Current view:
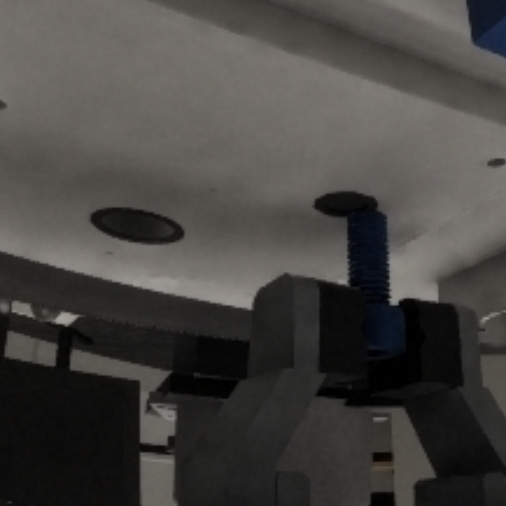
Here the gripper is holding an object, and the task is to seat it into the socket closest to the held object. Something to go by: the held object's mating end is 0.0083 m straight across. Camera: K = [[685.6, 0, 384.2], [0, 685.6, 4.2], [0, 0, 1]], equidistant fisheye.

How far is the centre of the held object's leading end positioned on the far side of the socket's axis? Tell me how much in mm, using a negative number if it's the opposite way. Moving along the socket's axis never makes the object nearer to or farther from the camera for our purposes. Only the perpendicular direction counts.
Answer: 4
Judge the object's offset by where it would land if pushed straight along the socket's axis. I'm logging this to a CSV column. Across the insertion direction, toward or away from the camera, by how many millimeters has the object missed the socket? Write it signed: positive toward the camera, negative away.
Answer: -4
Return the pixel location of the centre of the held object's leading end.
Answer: [366, 216]
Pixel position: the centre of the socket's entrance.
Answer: [346, 205]
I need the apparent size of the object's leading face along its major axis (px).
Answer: 40
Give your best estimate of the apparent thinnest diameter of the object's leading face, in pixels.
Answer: 16
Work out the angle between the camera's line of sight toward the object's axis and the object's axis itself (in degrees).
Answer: 66
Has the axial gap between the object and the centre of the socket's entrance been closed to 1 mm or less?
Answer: Yes
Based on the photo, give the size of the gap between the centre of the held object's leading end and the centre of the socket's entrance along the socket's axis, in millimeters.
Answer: 1
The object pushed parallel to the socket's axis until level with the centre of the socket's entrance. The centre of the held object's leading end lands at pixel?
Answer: [366, 213]
